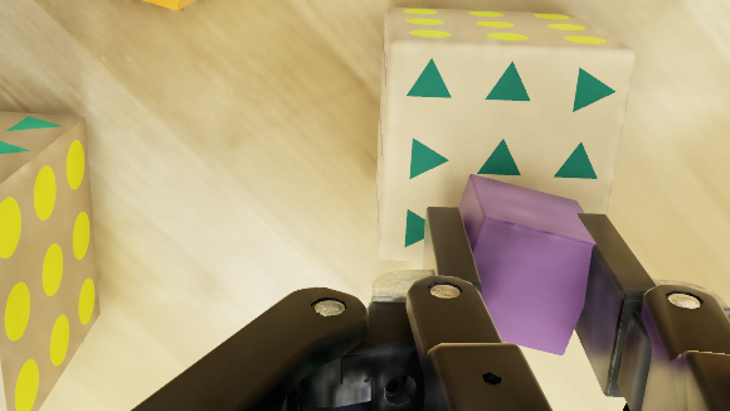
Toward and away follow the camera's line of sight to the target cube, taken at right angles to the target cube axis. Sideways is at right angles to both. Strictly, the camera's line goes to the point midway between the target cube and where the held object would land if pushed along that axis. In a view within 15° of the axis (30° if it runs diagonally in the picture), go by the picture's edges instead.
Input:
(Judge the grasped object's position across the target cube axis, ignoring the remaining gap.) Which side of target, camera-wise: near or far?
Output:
Far.
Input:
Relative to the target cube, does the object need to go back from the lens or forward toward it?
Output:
Forward toward the lens, 14 mm.
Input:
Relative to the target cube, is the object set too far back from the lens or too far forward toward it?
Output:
Too far back from the lens, 14 mm.
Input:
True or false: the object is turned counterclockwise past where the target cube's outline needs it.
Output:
False
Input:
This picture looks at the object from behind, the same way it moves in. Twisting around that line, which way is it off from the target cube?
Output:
Clockwise.
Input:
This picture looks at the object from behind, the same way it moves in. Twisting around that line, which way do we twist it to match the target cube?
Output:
Counterclockwise.
